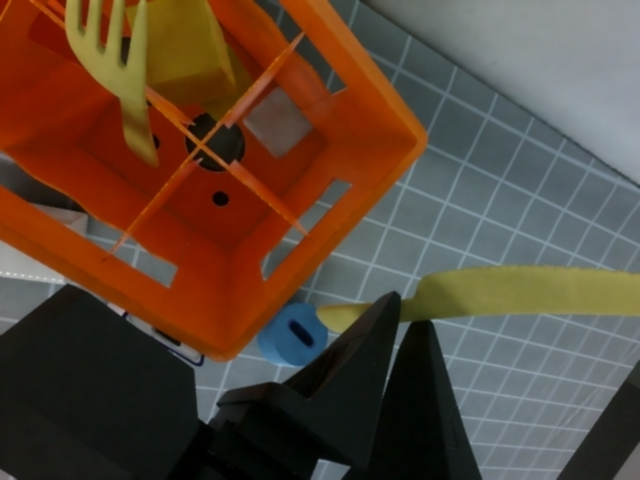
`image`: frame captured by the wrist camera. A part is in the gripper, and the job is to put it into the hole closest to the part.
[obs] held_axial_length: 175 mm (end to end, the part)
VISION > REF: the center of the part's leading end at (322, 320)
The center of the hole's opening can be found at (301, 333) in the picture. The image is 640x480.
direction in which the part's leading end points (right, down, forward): [-0.44, 0.28, 0.86]
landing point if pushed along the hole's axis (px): (303, 324)
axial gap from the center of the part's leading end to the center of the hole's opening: 30.2 mm
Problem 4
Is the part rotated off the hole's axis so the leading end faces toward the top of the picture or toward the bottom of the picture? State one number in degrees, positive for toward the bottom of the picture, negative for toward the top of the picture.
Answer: -1
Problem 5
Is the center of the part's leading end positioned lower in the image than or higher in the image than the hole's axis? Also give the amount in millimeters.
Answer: higher, 6.7 mm
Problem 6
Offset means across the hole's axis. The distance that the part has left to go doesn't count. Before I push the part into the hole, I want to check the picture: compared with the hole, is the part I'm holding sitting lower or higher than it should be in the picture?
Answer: higher
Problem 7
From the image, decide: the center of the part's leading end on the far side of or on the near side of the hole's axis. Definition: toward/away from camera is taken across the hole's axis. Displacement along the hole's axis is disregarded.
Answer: far side
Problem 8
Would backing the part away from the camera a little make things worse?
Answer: Yes
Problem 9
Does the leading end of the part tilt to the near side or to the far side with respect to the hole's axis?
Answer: far side
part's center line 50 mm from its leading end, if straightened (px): (367, 311)
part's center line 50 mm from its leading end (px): (363, 314)
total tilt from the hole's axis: 4°
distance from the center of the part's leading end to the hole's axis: 7.1 mm
